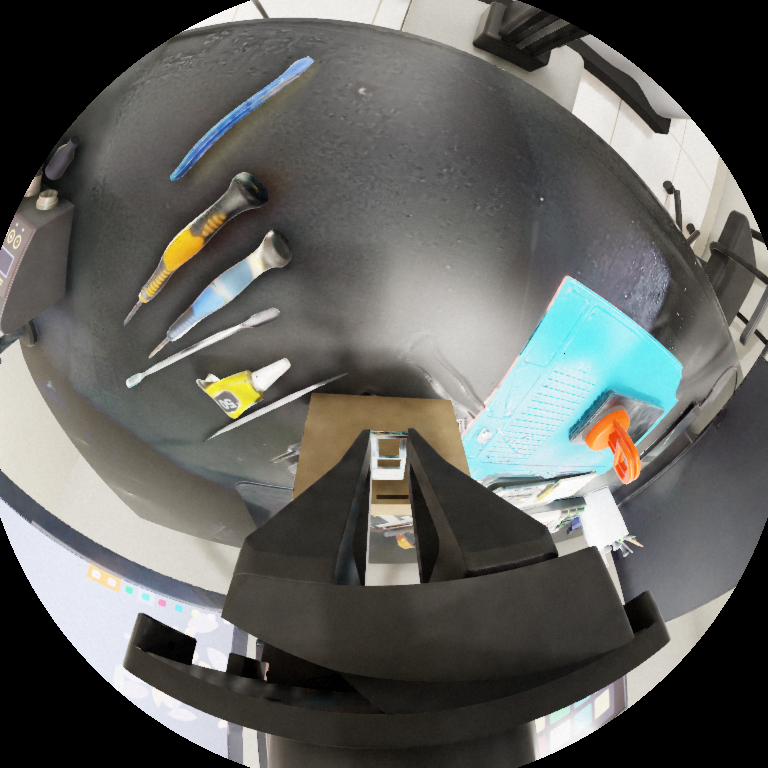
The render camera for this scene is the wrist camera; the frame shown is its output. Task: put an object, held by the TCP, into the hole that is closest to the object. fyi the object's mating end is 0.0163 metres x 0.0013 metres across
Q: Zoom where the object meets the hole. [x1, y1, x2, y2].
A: [320, 400, 440, 520]
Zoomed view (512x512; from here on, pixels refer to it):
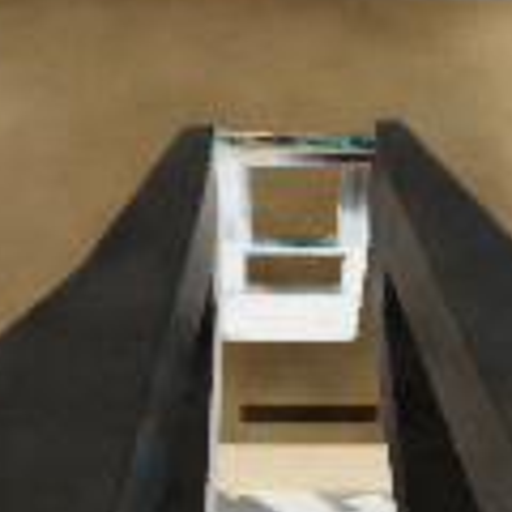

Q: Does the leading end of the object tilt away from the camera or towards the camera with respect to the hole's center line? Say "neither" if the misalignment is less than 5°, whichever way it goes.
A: neither

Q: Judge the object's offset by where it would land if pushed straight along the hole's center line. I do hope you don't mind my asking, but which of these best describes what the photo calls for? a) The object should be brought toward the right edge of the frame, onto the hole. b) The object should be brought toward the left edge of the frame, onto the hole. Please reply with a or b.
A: a

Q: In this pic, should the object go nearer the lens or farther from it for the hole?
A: Nearer

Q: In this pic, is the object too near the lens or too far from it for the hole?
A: Too far

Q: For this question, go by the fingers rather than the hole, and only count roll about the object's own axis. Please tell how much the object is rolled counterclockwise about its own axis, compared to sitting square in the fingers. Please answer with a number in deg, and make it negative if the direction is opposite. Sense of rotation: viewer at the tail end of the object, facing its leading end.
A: -1

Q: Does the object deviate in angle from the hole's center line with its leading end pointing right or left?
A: Right

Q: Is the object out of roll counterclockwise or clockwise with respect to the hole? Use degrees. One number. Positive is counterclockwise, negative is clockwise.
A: -2

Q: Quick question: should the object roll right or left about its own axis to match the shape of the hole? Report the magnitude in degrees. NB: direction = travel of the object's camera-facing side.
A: 2° right

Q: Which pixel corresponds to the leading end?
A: [287, 337]

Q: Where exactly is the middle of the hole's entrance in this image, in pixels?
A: [310, 414]

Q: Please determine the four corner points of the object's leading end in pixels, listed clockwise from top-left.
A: [221, 331], [352, 333], [352, 342], [221, 340]

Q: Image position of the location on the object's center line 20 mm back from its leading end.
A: [294, 244]

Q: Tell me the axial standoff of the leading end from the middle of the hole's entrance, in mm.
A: 11.8

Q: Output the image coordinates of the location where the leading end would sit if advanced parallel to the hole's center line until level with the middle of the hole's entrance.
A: [276, 380]

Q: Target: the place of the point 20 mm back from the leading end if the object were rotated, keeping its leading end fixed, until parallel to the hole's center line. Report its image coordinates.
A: [308, 247]

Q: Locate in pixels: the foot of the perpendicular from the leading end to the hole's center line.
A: [323, 372]

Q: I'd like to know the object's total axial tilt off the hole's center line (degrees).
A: 4
